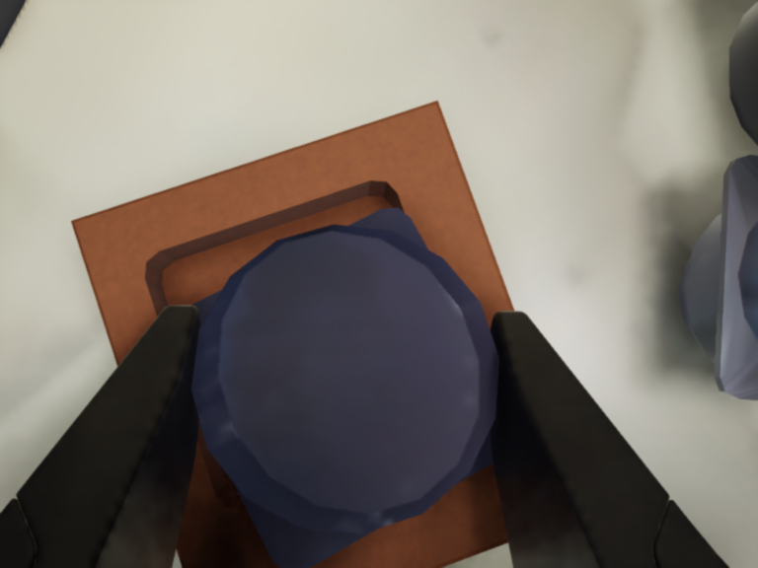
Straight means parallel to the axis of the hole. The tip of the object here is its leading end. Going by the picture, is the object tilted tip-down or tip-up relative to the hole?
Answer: tip-down

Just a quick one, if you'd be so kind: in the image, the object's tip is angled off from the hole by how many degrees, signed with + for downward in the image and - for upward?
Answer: +5°

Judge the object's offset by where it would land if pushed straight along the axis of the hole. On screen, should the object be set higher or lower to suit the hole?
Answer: higher

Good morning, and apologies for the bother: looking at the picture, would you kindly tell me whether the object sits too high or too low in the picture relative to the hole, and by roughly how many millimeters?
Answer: Too low, by 6.6 mm

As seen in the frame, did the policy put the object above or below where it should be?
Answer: Below

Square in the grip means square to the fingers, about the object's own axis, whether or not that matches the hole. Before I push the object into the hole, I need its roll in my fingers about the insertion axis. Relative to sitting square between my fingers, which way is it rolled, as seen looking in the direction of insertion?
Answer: Counterclockwise

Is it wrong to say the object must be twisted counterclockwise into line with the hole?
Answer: Yes

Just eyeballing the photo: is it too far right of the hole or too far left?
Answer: It's too far right.
